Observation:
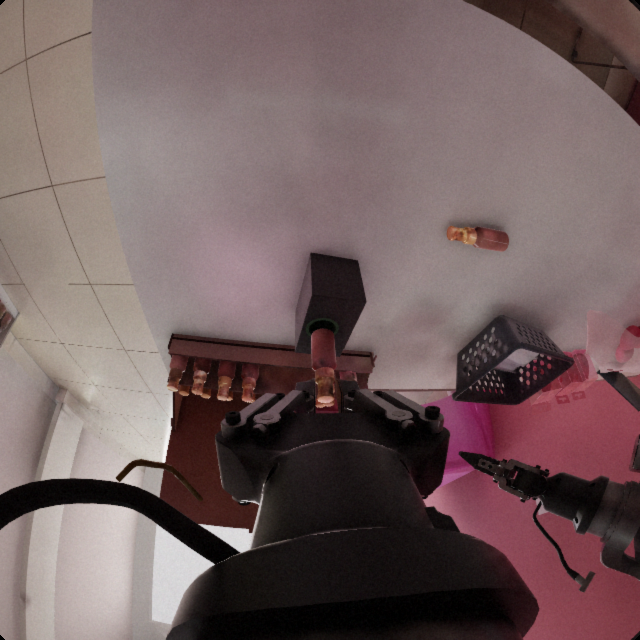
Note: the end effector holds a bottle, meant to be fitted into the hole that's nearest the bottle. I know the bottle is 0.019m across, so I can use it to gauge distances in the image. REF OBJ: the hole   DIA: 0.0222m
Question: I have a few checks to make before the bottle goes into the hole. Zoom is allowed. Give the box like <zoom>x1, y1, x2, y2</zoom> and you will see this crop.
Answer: <zoom>250, 270, 380, 400</zoom>
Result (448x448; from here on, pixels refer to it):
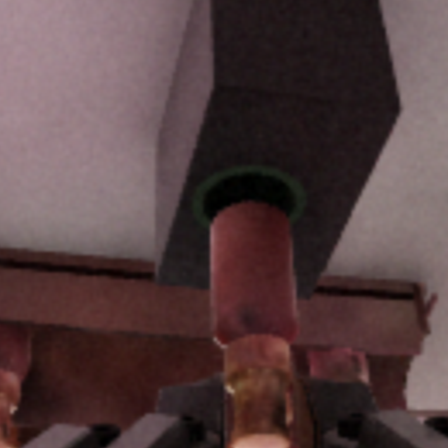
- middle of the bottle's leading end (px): (250,222)
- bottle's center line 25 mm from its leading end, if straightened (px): (255,309)
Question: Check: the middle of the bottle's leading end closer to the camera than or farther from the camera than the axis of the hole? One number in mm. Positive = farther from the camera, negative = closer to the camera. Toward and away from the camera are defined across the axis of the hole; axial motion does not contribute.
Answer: 2.0
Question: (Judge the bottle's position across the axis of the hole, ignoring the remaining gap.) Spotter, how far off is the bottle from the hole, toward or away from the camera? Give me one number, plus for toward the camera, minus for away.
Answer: -2.0 mm
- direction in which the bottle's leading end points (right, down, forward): [-0.04, -0.78, 0.62]
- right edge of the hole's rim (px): (295,201)
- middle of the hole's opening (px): (248,203)
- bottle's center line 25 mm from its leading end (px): (255,312)
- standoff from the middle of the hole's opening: 4.0 mm
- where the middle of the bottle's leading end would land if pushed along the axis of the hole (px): (249,209)
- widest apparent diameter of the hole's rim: 92 px
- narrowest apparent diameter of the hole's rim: 59 px
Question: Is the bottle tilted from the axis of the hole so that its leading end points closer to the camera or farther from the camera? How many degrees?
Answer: 3° closer
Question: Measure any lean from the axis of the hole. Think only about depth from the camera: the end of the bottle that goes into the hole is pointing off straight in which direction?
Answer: Toward the camera
